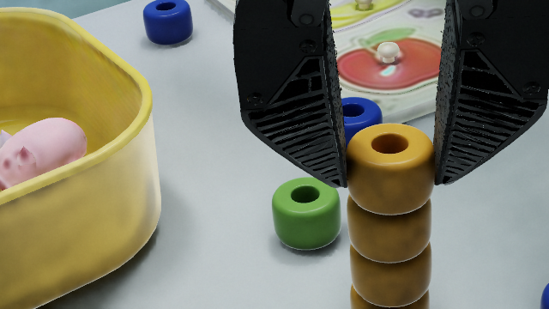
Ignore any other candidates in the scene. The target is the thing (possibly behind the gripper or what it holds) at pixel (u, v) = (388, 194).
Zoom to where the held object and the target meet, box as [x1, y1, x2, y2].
[320, 100, 480, 260]
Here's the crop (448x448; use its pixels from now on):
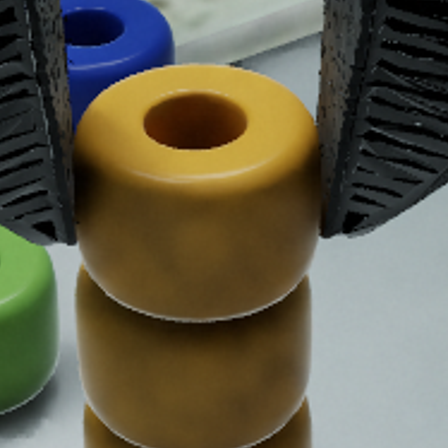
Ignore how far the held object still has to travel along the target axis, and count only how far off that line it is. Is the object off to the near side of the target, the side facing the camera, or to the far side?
near
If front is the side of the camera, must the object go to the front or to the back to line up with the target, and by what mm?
To the back, 2 mm.
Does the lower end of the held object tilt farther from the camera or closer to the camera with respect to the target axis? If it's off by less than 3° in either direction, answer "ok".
ok
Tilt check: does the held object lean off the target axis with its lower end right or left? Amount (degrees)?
Left, 0.4°
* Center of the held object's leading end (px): (197,259)
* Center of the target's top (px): (191,263)
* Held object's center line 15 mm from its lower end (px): (195,150)
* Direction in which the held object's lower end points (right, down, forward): [0.08, 0.83, 0.55]
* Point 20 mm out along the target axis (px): (187,120)
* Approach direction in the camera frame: [0.09, 0.83, 0.55]
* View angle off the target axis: 53.7°
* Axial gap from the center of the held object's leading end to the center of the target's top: 2 mm
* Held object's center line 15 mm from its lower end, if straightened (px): (194,151)
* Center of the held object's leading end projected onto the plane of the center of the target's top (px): (198,275)
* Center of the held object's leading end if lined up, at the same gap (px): (191,246)
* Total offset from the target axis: 3 mm
